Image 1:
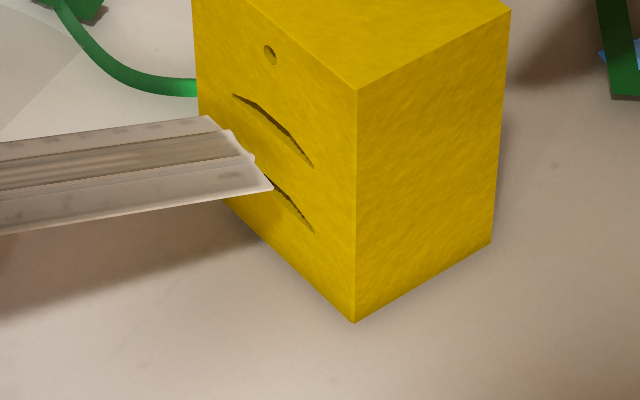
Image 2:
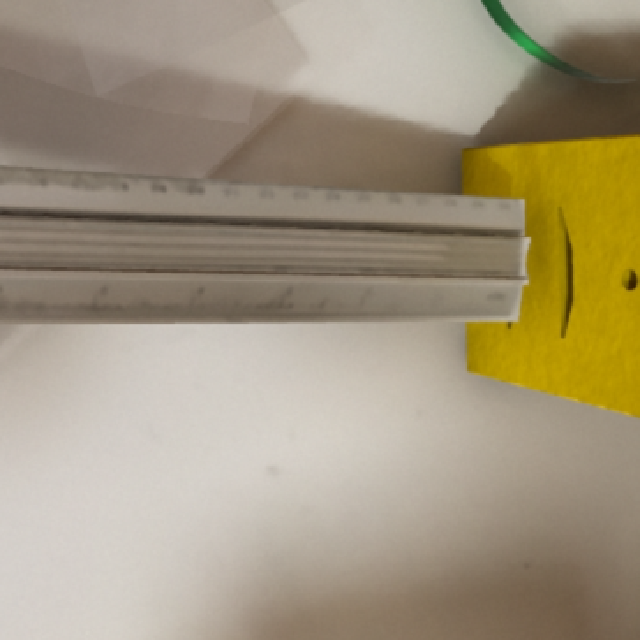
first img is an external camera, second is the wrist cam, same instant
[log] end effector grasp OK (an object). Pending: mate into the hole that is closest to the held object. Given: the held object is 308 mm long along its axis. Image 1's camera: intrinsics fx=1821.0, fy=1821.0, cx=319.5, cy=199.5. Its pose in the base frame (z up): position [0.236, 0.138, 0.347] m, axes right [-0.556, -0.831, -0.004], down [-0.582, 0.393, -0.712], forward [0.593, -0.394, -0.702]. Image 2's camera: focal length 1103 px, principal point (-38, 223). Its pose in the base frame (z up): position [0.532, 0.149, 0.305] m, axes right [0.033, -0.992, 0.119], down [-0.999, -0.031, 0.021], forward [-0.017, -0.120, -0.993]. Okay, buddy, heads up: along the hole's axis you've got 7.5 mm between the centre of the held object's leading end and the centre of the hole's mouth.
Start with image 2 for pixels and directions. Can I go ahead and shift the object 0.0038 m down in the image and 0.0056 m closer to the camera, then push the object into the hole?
No. Swing the object's tail end 3 degrees down in the image and 19 degrees farther from the camera, pivoting on its leading end. Then make that move, and push it straight in.
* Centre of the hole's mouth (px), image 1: (272, 124)
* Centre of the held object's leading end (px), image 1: (240, 148)
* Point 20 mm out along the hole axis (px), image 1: (205, 159)
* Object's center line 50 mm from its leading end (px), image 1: (63, 174)
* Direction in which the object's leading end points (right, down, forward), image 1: [0.79, -0.14, 0.59]
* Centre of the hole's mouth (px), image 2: (566, 273)
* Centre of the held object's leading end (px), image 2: (523, 260)
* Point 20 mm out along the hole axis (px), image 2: (492, 276)
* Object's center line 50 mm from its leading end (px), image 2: (380, 256)
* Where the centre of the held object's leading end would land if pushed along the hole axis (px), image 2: (550, 259)
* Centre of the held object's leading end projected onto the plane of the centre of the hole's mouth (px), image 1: (265, 135)

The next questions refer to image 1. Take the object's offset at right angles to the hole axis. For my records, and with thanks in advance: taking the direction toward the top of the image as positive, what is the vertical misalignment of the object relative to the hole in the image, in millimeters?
-1.5 mm

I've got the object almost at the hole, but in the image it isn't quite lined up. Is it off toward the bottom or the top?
bottom

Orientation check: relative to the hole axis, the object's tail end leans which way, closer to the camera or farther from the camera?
Closer

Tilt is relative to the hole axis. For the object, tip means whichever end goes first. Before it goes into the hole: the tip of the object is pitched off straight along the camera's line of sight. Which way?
Away from the lens

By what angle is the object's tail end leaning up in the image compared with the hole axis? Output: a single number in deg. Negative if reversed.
16

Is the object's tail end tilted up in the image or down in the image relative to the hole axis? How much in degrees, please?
Up, 16 degrees
